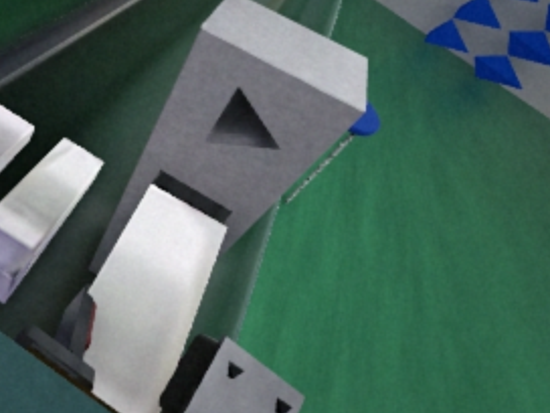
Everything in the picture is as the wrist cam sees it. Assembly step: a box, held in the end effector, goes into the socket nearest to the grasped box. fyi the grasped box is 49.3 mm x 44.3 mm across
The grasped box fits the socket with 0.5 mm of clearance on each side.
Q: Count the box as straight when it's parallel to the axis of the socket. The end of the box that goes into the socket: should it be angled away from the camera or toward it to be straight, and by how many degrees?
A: Away from the camera, 3.5°
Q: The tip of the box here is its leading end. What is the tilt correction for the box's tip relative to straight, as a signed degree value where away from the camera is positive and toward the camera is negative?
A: +3.5°
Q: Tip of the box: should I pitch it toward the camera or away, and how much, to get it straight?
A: Away, 3.5°
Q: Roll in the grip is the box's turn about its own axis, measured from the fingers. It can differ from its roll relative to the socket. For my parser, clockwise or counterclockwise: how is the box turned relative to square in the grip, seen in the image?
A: counterclockwise
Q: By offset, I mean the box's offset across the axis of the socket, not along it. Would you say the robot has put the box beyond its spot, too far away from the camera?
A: No
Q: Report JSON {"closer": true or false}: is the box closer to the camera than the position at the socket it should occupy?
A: {"closer": true}
